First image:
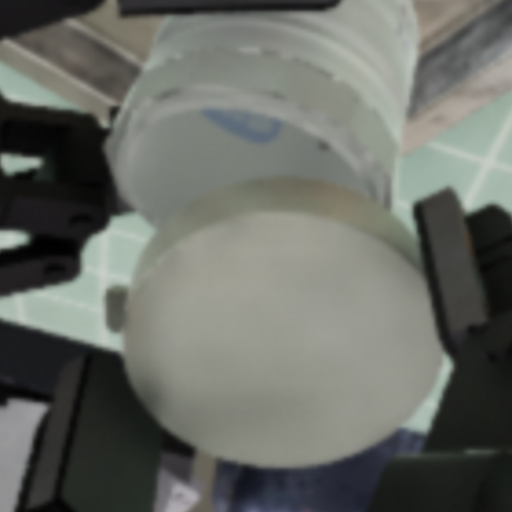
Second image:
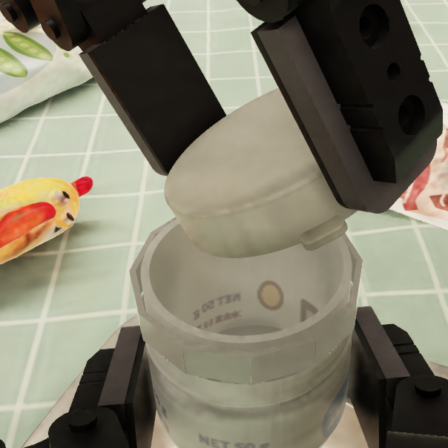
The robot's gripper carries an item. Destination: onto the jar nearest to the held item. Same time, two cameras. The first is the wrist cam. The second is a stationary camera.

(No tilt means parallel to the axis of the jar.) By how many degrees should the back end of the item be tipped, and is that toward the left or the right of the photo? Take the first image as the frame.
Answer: 8°, toward the left.
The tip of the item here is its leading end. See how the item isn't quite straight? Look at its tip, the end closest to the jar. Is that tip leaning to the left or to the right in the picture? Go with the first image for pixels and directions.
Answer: Left
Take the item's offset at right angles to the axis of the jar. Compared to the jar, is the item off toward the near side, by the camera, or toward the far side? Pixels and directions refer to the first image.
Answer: Toward the far side, 11.4 mm.
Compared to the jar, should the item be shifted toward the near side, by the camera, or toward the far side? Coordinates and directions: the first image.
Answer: Toward the near side, 11.4 mm.
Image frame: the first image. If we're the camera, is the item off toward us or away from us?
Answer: away from us
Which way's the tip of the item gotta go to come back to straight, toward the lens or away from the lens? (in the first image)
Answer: Toward
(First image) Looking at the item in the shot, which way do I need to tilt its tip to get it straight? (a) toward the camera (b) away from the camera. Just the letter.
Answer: a
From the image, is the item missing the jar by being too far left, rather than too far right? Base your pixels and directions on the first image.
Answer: No
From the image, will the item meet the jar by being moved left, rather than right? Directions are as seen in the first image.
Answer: Yes
